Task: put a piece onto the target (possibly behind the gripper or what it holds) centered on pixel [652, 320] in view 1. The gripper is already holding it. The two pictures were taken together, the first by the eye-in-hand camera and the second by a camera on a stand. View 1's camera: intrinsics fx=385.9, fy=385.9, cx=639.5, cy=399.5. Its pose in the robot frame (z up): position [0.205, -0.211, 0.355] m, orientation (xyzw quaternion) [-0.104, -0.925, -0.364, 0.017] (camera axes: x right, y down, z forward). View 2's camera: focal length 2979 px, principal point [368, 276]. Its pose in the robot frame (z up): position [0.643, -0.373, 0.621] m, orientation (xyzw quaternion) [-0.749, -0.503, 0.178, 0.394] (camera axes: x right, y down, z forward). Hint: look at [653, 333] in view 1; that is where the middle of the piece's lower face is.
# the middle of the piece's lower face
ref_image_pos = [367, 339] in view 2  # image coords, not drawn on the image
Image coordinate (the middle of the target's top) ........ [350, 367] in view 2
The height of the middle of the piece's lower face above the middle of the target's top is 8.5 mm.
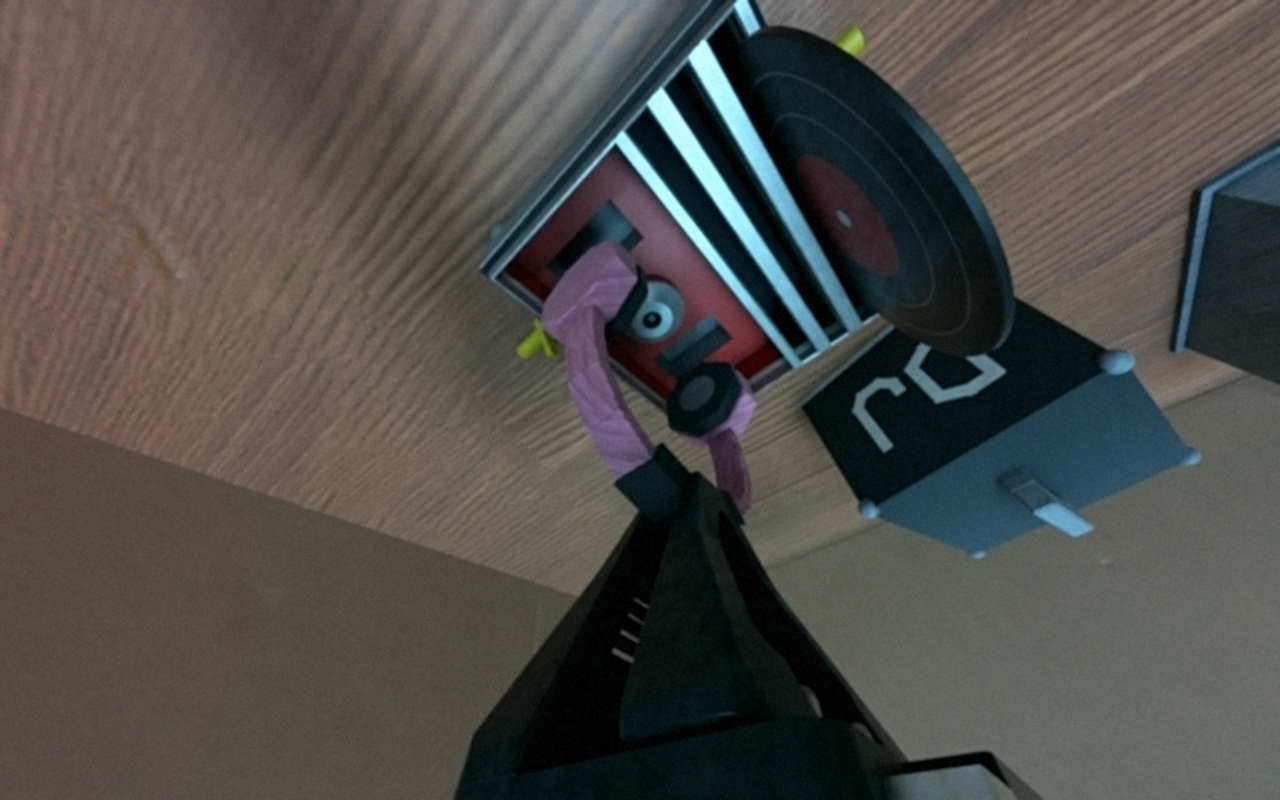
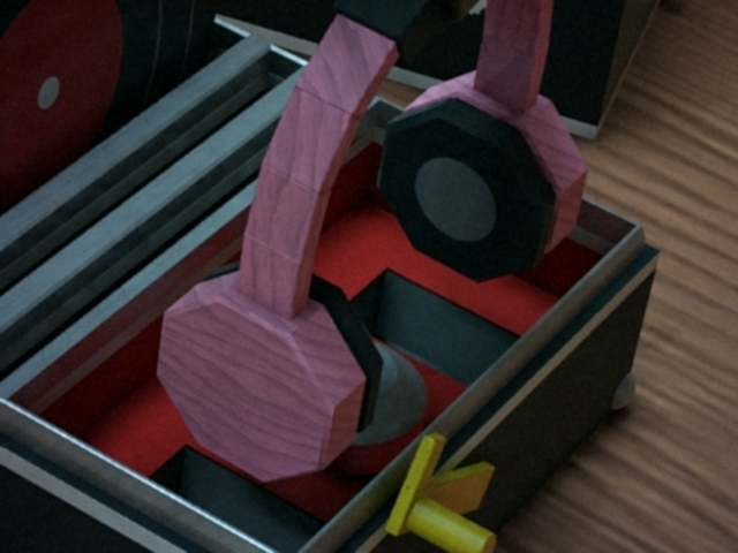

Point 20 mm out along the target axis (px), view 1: [657, 341]
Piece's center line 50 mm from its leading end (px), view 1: [665, 395]
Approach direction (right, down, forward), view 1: [-0.11, -0.67, 0.73]
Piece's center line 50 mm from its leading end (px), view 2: [397, 171]
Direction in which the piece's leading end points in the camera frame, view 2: [-0.13, 0.75, 0.65]
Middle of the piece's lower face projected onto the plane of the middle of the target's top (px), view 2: [362, 367]
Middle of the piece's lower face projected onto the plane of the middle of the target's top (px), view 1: [651, 325]

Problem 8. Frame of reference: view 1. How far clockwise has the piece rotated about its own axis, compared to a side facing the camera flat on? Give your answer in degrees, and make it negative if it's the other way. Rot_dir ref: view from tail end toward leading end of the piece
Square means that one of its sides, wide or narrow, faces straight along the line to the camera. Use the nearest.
-31

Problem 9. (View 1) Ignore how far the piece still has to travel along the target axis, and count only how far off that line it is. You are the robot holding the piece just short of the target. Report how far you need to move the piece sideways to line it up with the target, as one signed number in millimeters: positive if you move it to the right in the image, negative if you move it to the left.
+1 mm

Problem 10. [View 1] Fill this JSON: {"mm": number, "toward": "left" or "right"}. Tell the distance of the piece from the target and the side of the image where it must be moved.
{"mm": 1, "toward": "right"}

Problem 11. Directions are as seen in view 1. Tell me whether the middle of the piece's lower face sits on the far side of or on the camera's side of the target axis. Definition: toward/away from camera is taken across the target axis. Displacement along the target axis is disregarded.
Far side

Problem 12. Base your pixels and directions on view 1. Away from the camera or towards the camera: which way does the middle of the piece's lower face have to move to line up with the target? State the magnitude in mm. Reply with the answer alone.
Towards, 3 mm

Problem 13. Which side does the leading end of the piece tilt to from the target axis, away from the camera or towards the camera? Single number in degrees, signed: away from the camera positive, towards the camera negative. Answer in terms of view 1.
1

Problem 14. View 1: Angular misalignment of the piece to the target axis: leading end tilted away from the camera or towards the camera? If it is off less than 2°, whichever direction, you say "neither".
neither

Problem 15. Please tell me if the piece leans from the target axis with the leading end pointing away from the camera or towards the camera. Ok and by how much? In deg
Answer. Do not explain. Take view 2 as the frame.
Away, 2°
